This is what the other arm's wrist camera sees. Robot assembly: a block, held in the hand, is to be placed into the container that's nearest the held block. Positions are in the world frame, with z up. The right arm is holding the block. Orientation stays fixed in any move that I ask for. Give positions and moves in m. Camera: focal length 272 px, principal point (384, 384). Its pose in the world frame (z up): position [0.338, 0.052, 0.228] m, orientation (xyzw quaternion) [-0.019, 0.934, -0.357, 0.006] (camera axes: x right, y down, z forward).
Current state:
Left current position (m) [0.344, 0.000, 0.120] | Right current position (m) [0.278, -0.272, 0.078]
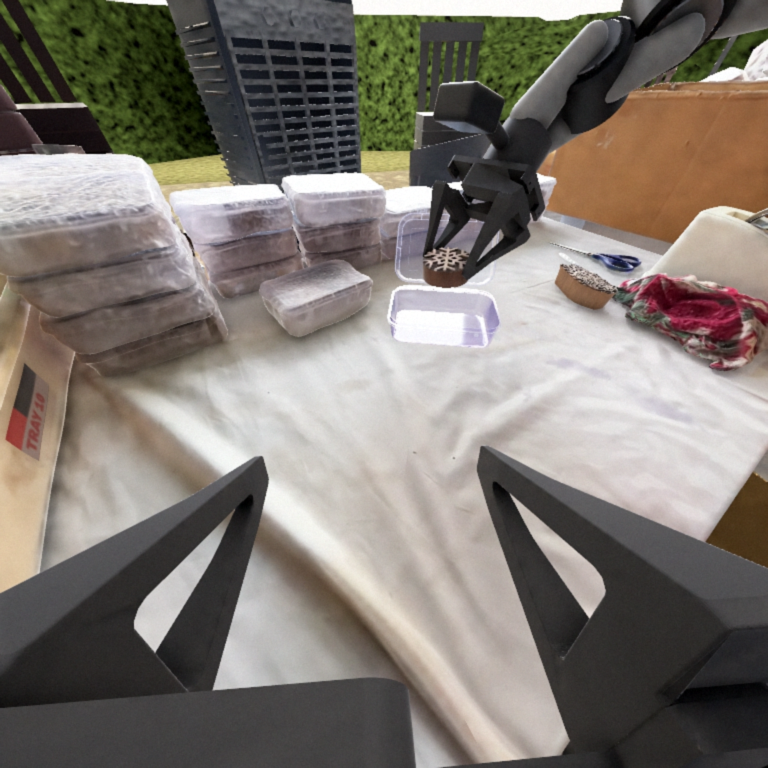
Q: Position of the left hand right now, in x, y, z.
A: [0.344, 0.000, 0.120]
